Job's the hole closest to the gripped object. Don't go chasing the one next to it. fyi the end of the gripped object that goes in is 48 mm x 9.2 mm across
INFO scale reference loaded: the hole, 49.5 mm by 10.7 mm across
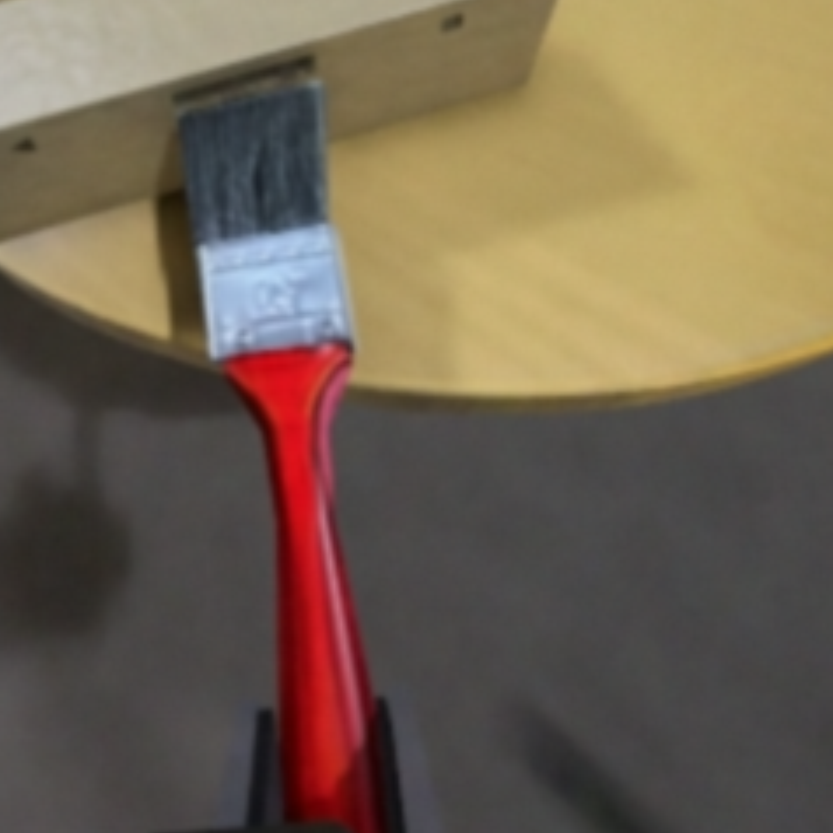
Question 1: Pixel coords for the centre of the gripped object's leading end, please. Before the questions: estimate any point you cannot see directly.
(251, 101)
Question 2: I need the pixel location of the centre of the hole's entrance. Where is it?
(244, 83)
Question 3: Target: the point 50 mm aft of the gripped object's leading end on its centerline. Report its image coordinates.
(273, 270)
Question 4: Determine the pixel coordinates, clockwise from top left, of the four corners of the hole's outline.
(168, 95), (315, 52), (316, 71), (175, 112)
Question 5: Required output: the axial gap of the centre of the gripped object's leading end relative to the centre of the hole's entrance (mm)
7 mm
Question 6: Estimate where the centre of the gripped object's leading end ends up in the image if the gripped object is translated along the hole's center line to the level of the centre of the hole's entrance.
(245, 84)
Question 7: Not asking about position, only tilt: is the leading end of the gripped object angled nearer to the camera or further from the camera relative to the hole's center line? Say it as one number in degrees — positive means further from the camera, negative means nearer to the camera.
-8
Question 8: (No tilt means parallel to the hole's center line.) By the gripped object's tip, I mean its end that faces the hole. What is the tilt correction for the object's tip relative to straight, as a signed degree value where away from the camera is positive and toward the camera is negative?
+8°
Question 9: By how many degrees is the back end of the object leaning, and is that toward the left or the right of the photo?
10°, toward the left.
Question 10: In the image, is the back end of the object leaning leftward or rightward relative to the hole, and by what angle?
Leftward, 10°
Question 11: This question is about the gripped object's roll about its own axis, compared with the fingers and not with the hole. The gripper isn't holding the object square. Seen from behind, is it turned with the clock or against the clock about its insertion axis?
It's turned against the clock.
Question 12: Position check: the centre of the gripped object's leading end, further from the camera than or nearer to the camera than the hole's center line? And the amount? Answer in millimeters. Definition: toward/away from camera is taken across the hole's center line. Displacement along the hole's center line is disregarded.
further, 1 mm
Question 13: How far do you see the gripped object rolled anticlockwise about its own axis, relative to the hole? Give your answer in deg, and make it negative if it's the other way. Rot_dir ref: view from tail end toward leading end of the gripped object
+12
